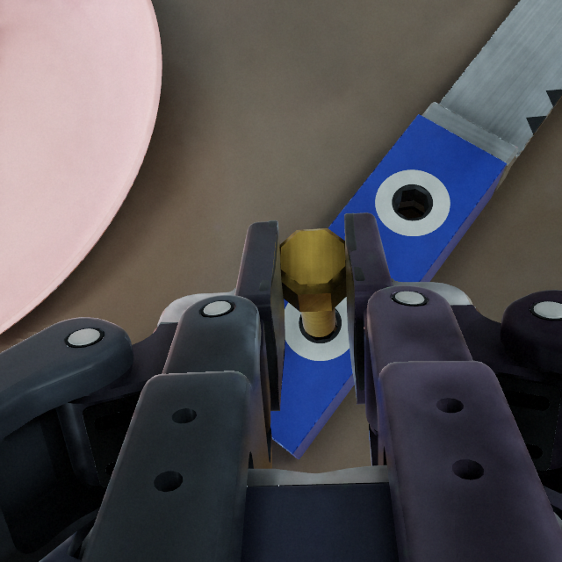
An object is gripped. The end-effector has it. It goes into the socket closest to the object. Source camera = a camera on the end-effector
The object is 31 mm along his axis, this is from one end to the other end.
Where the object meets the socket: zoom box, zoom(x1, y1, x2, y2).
zoom(240, 270, 410, 440)
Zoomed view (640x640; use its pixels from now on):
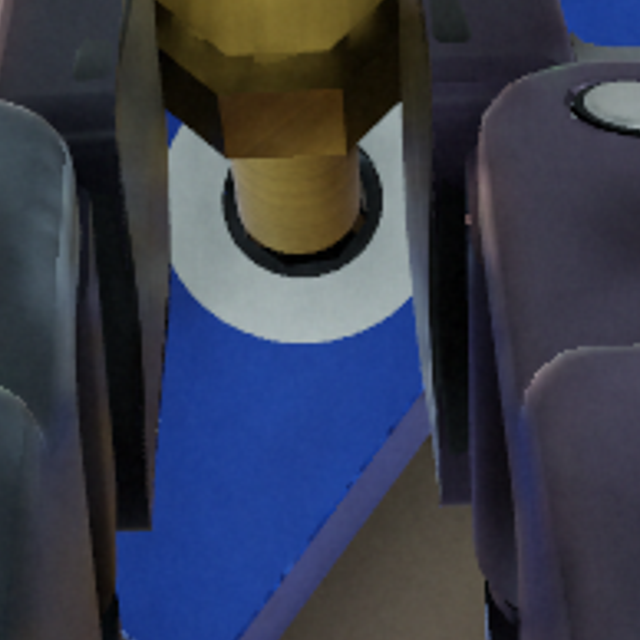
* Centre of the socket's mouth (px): x=301, y=199
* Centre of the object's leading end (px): x=299, y=212
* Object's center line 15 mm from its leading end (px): x=288, y=97
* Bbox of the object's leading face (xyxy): [242, 162, 357, 264]
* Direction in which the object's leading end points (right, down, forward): [0.10, 0.52, 0.85]
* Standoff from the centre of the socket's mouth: 15.2 mm
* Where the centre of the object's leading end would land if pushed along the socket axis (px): x=309, y=268
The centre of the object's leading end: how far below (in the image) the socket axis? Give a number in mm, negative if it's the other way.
5.1
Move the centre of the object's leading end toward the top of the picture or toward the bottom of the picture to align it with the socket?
Up
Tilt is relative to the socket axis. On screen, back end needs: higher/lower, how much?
Lower, 12°
